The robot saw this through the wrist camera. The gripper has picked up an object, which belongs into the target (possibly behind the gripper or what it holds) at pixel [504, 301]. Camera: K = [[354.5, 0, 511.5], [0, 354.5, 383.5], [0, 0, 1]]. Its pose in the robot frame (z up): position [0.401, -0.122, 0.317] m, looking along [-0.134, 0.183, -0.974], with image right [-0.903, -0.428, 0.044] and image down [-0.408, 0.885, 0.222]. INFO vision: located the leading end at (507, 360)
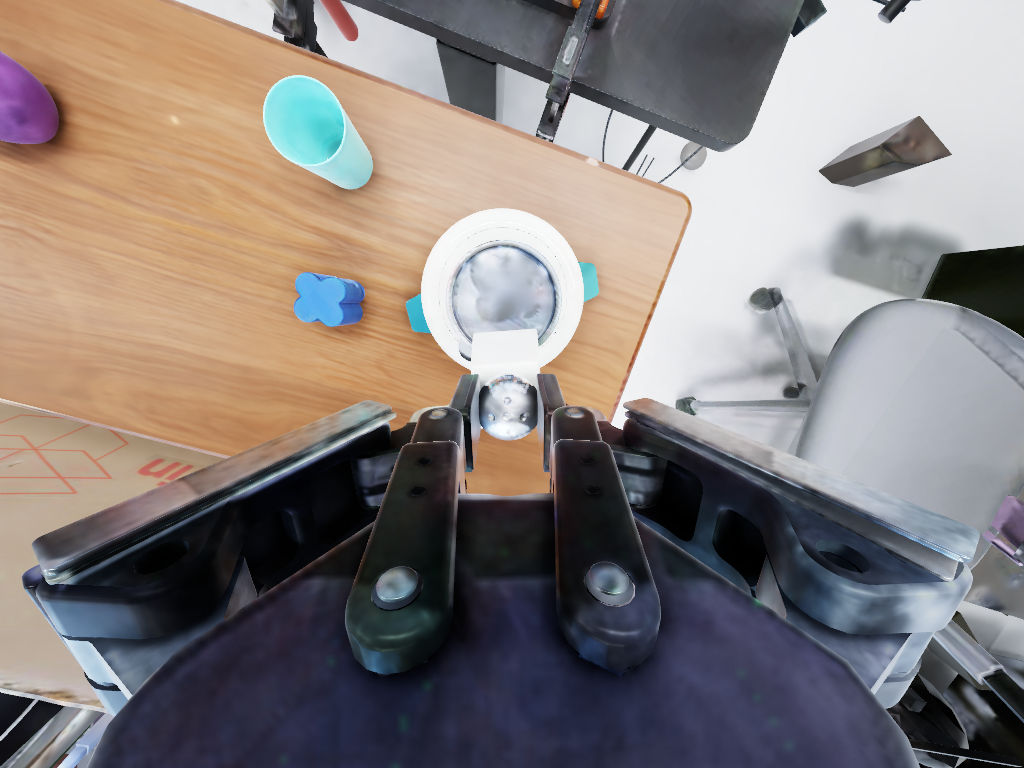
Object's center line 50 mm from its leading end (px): (508, 392)
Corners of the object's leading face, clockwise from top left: (472, 332), (536, 328), (539, 387), (479, 391)
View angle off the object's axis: 16 degrees
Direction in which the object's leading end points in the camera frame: [-0.02, -0.33, 0.94]
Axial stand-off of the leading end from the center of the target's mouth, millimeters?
Unclear from nearly end-on: about 0 to 11 mm. A side view would help.
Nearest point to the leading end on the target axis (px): (504, 301)
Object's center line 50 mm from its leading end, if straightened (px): (510, 379)
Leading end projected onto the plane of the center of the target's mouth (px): (506, 360)
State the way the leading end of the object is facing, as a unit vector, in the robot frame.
[0.03, -0.11, -0.99]
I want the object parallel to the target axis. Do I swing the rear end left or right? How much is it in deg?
Right, 1 degree
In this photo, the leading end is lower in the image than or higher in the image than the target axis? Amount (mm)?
Lower, 32.8 mm
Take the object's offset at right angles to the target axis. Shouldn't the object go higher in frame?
Yes
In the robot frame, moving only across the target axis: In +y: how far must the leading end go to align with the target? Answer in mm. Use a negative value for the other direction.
-29.0
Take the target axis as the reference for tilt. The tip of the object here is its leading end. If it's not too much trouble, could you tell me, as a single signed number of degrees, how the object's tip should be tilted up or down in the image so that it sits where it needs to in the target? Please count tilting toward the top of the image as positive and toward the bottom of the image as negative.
-7°
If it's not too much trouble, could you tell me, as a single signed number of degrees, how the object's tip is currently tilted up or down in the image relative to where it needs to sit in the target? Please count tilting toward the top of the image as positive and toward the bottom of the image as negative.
+7°
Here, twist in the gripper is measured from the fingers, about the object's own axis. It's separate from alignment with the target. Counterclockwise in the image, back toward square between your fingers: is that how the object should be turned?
No
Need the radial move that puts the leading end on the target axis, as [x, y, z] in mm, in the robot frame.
[15.3, -29.0, 0.0]
